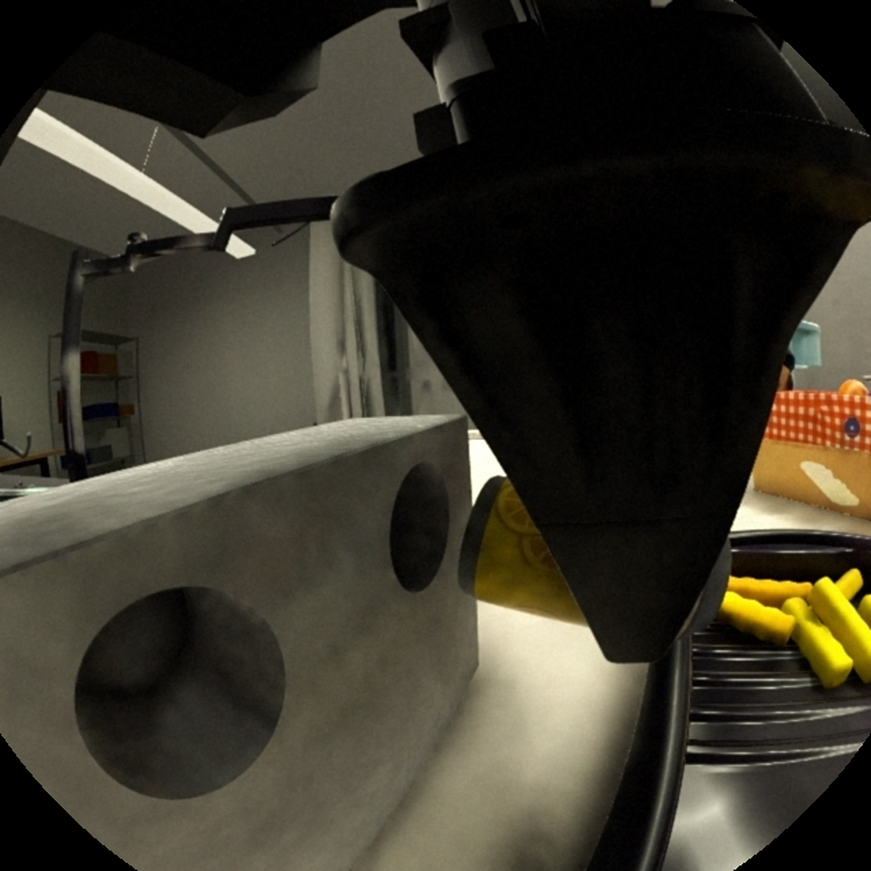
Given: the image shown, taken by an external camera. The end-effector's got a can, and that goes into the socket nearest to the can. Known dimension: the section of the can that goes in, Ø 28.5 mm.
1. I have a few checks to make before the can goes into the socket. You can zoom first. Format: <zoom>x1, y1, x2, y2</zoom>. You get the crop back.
<zoom>350, 440, 590, 680</zoom>
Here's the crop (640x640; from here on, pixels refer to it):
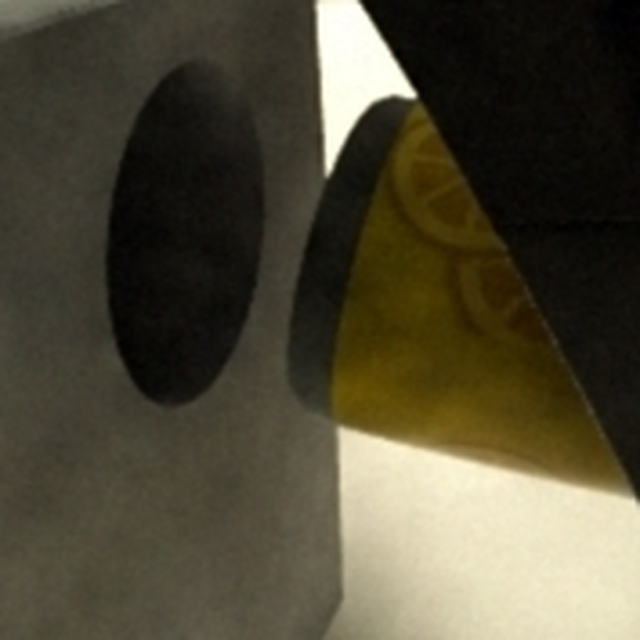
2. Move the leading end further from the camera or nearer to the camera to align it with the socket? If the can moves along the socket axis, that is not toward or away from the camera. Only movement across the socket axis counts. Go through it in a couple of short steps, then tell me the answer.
Leading end at [346, 253], socket at [198, 234]
Gap along the axis ≈ 11.1 mm
Pushed straight in, it lands at [227, 242]
Its miss has a component of 29.7 px further from the camera
Scale that way ≈ 4.88 px/mm
Offset = 29.7 / 4.88 = 6.1 mm
=> nearer
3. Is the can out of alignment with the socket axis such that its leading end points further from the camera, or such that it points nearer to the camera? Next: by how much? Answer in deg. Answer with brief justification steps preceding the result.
If it were straight, the can would be seen about 73° from end-on
It's seen about 77° from end-on
Its rear end leans 77 - 73 = 4° further from the camera, so its leading end points nearer to the camera
=> 4 degrees nearer
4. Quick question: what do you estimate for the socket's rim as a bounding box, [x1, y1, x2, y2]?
[106, 58, 264, 406]
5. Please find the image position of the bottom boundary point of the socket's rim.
[179, 406]
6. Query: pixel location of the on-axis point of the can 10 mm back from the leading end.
[461, 282]
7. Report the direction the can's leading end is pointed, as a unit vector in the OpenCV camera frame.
[-0.90, -0.16, 0.40]
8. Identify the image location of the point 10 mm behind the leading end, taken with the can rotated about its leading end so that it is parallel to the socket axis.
[463, 262]
